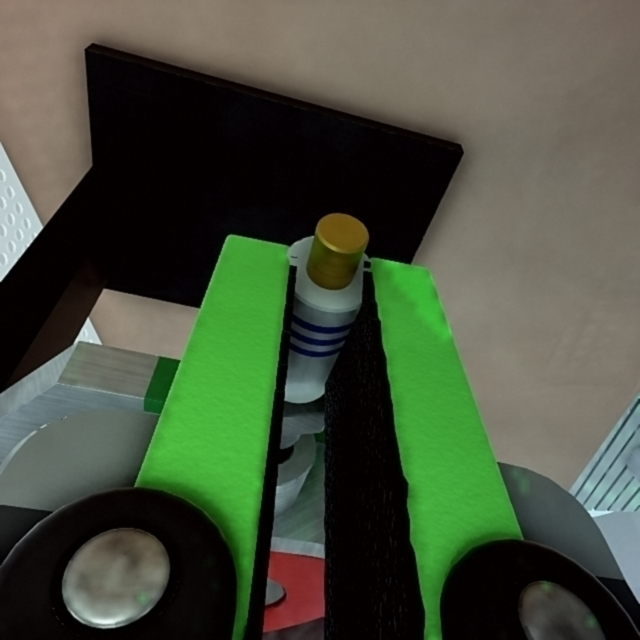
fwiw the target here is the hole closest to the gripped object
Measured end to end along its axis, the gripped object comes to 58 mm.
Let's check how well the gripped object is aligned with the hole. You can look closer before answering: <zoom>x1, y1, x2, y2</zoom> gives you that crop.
<zoom>140, 290, 390, 540</zoom>
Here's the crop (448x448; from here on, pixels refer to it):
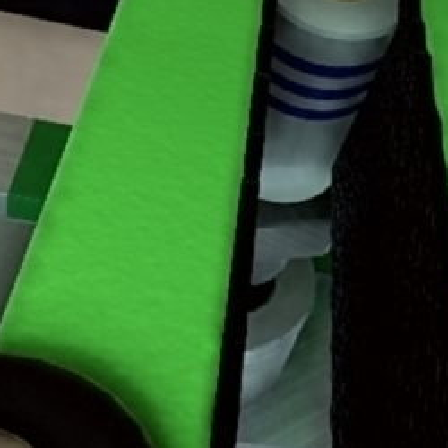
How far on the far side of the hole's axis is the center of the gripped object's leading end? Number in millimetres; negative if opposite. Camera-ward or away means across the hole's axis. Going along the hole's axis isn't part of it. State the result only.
0.3
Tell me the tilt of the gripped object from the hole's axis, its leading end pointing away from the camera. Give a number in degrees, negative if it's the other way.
13
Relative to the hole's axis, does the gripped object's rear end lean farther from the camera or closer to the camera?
Closer
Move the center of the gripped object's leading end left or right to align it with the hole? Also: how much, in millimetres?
0.4 mm left
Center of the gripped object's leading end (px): (247, 243)
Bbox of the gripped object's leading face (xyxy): [203, 203, 290, 286]
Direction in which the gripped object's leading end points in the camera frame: [-0.19, 0.55, 0.82]
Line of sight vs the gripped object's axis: 23 degrees
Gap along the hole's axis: 5.6 mm
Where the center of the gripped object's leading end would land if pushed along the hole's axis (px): (238, 270)
